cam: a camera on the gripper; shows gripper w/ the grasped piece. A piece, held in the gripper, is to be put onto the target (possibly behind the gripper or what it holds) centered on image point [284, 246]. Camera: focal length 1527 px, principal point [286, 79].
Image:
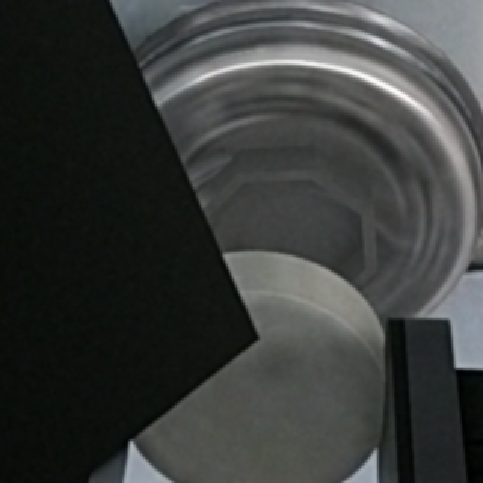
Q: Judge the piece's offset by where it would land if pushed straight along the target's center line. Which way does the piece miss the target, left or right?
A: left

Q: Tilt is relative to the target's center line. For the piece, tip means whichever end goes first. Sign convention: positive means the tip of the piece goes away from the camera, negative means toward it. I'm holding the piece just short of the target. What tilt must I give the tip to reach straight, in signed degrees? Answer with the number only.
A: -3

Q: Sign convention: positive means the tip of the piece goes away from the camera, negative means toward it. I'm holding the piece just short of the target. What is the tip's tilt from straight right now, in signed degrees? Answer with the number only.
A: 3

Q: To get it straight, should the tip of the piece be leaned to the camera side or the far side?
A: Lean it 3° to the camera side.
